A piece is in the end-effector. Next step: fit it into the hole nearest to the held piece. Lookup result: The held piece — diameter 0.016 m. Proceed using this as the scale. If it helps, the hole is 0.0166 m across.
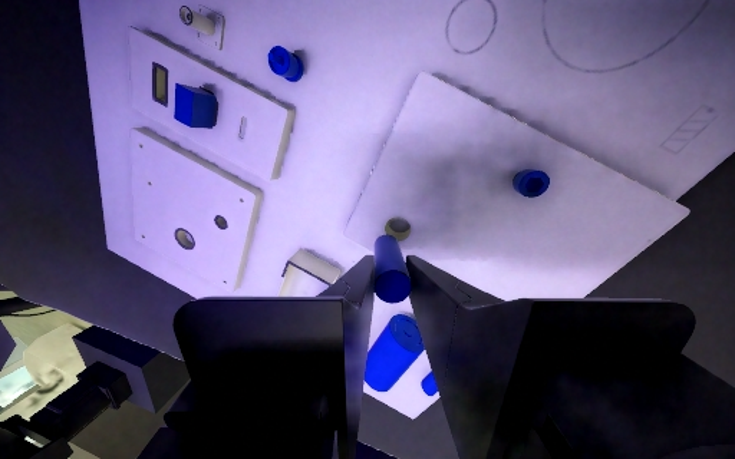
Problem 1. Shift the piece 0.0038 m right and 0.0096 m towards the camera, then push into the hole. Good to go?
Not yet. Swing the piece's tail end 10° left and 9° away from the camera, pivoting on its leading end. Then make that move, and push it straight in.
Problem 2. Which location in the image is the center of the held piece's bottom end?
x=386, y=246
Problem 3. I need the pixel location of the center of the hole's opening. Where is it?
x=397, y=229
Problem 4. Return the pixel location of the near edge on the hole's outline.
x=401, y=217
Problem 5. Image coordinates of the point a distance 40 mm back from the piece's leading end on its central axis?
x=391, y=276
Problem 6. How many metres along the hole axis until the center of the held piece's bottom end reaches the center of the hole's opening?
0.0088 m
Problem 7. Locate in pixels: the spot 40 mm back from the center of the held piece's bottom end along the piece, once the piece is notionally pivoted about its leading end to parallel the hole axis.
x=374, y=283
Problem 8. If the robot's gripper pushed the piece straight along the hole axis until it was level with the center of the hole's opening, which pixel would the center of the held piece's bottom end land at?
x=388, y=240
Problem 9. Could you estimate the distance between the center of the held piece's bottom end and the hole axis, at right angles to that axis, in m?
0.0104 m
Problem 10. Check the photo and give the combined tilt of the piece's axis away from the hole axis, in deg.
13°
